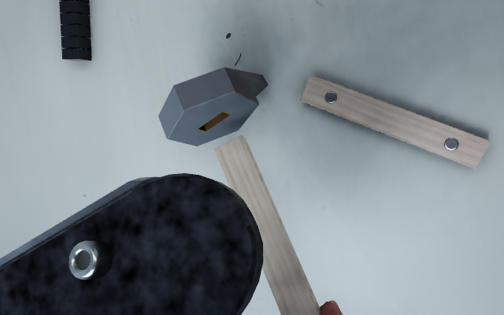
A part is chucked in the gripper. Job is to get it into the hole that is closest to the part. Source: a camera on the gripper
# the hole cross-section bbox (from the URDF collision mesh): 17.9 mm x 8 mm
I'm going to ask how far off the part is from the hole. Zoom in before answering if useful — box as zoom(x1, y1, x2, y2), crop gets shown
zoom(120, 80, 330, 290)
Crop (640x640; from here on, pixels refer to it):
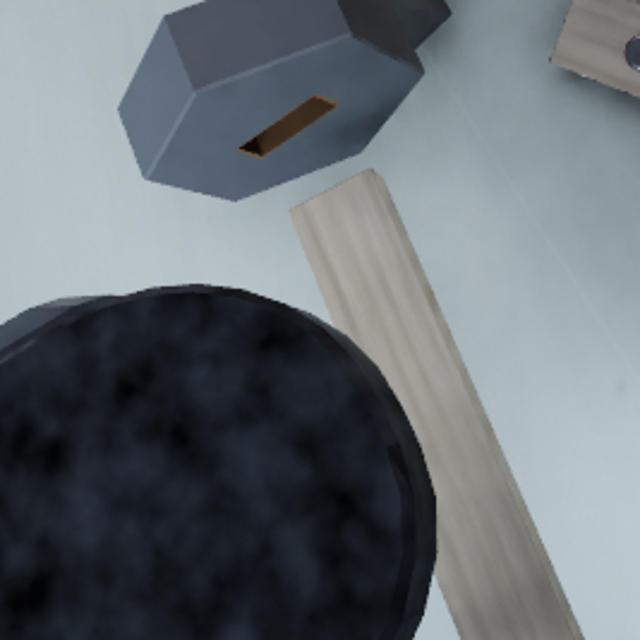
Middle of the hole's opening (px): (287, 127)
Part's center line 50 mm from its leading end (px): (444, 450)
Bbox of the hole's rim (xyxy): [238, 96, 337, 156]
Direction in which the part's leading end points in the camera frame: [-0.38, -0.87, 0.32]
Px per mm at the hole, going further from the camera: 2.4
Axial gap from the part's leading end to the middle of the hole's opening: 14.8 mm
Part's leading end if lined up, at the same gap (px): (317, 196)
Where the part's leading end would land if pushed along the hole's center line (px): (305, 124)
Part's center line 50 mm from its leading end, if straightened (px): (446, 449)
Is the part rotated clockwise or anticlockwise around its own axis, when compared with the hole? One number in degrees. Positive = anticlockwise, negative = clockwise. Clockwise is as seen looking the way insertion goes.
-11
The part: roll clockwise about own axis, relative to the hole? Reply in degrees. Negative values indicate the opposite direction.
11
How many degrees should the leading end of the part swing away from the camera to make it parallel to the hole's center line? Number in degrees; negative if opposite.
0
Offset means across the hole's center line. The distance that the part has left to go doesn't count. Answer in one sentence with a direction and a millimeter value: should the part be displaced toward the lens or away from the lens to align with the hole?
It should be displaced 2.0 mm toward the lens.
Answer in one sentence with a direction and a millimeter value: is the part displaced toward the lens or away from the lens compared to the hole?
It is displaced 2.0 mm away from the lens.
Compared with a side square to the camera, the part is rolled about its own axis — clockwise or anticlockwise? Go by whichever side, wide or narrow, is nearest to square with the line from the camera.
Anticlockwise
